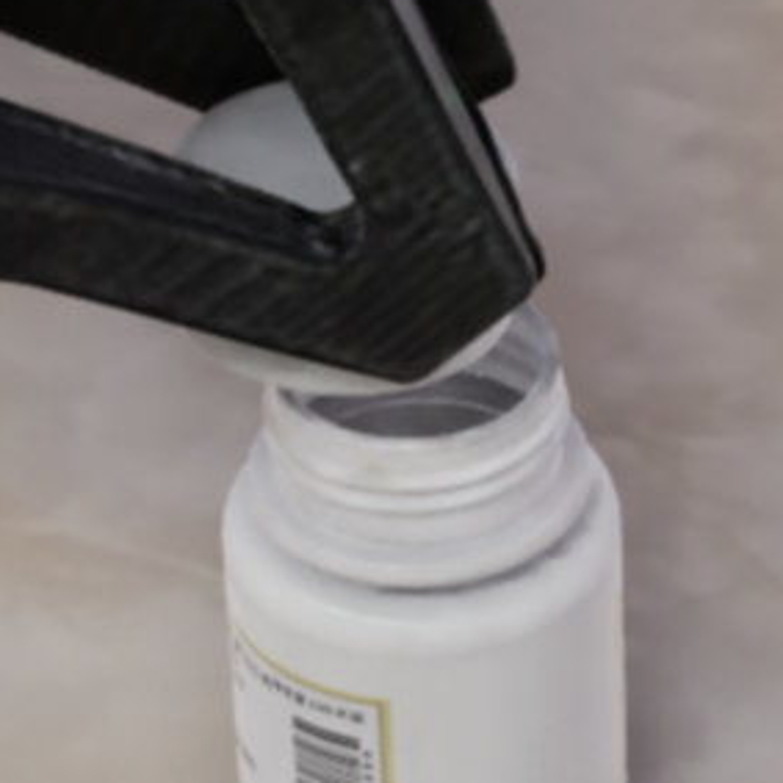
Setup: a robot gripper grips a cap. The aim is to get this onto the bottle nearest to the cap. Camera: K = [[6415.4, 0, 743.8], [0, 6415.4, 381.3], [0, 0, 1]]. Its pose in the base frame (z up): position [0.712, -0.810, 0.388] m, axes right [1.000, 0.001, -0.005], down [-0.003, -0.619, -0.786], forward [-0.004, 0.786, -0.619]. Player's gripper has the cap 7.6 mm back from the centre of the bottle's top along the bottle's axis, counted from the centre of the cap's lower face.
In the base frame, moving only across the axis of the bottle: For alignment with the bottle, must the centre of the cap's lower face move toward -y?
no

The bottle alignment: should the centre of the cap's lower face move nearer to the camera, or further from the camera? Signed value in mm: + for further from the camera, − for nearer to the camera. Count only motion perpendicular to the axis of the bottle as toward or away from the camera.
1.2

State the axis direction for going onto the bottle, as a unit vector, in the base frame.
[0.00, 0.00, -1.00]

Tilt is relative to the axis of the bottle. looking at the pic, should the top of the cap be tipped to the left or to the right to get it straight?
left

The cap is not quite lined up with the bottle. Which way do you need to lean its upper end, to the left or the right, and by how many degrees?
To the left, 4.2°

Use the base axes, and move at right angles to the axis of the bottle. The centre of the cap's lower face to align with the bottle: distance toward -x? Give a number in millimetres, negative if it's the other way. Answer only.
-5.8

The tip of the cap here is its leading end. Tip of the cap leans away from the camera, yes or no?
No

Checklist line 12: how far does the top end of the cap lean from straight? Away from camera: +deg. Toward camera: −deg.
2.1°

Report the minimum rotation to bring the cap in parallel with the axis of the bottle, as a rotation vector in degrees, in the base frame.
[2, -4, 0]

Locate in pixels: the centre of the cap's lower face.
(340, 295)

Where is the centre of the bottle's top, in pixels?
(414, 355)

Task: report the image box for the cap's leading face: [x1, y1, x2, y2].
[167, 198, 513, 396]

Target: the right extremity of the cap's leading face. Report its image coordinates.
(513, 297)

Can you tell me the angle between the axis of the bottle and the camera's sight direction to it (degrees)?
52.1°

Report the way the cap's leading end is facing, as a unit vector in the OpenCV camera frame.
[-0.07, 0.81, 0.58]

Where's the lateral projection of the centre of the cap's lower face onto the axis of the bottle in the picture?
(410, 283)

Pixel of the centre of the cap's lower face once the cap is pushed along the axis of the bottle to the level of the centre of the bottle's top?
(344, 367)

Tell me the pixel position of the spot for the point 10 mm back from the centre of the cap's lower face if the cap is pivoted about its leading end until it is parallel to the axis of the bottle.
(335, 198)
